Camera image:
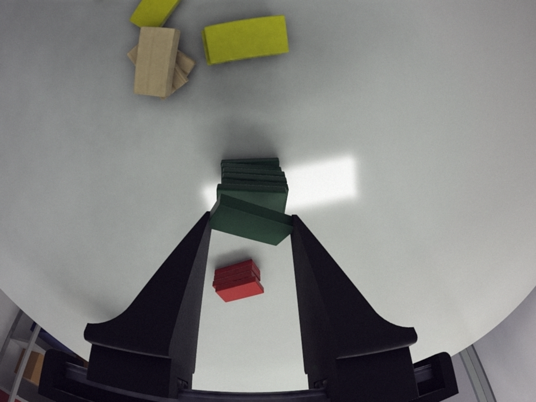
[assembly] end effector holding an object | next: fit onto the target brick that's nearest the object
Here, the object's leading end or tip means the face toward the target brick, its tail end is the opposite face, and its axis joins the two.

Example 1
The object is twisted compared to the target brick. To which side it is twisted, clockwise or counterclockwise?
Clockwise
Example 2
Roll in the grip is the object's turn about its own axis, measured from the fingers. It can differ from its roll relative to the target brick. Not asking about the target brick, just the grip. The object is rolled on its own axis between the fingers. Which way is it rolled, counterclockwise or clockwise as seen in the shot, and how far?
Clockwise, 24°
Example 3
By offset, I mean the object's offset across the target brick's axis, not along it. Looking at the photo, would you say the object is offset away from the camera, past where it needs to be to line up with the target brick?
No
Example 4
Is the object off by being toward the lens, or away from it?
Toward the lens, 9 mm.
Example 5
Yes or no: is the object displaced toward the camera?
Yes
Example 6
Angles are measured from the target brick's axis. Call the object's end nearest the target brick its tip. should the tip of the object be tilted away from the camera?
yes
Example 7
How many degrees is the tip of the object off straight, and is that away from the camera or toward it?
16°, toward the camera
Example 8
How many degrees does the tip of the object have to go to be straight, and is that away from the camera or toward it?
16°, away from the camera
